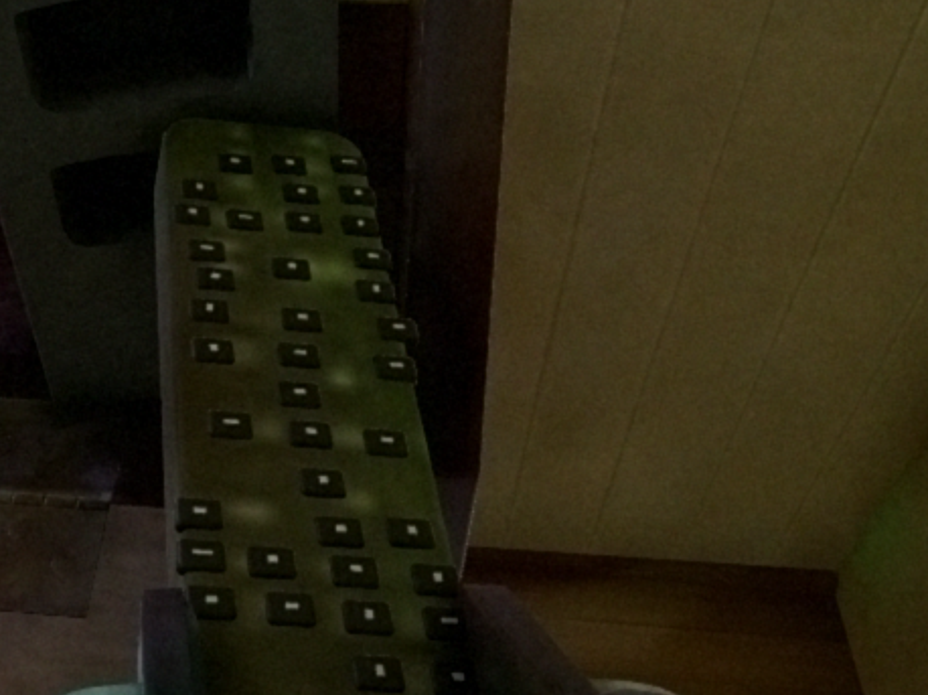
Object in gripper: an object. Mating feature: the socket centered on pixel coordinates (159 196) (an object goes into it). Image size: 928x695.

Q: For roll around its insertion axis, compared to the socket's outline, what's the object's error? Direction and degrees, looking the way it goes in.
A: Clockwise 15°
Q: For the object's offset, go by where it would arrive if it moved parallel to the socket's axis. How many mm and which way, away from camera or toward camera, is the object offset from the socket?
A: 9.5 mm toward the camera.
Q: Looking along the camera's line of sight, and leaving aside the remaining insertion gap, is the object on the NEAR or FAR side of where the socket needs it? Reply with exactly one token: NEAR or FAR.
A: NEAR
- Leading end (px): (252, 157)
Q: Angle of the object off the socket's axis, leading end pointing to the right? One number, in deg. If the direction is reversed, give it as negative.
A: 0
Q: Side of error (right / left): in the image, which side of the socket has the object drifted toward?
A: Right
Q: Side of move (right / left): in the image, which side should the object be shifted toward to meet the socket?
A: Left
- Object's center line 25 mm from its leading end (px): (262, 235)
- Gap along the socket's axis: 2.1 mm
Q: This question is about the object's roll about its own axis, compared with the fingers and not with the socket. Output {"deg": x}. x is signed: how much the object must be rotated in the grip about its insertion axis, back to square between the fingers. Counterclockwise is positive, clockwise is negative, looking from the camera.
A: {"deg": 6}
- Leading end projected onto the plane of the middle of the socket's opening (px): (252, 151)
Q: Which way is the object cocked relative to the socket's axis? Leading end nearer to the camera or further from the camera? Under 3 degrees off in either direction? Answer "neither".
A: neither
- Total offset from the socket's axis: 22.7 mm
